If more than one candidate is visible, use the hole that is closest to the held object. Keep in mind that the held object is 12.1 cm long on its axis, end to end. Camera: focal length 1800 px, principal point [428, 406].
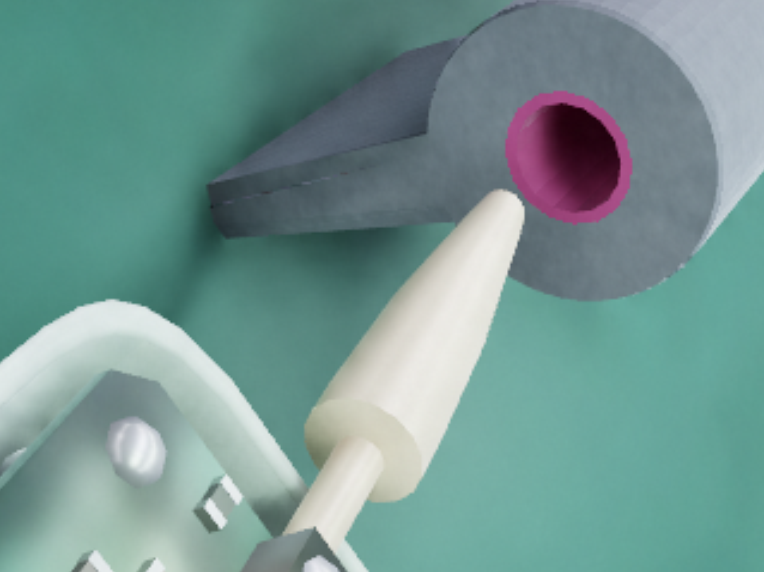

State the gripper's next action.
Tilt the held object's back end 6° left and 8° up in the image, pivoting on its leading end. Then push it straight in.
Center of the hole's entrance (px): [567, 158]
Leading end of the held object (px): [504, 209]
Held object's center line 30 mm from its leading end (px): [323, 519]
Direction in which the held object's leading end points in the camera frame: [0.32, -0.59, 0.74]
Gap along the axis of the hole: 9.5 mm
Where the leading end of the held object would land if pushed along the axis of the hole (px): [561, 156]
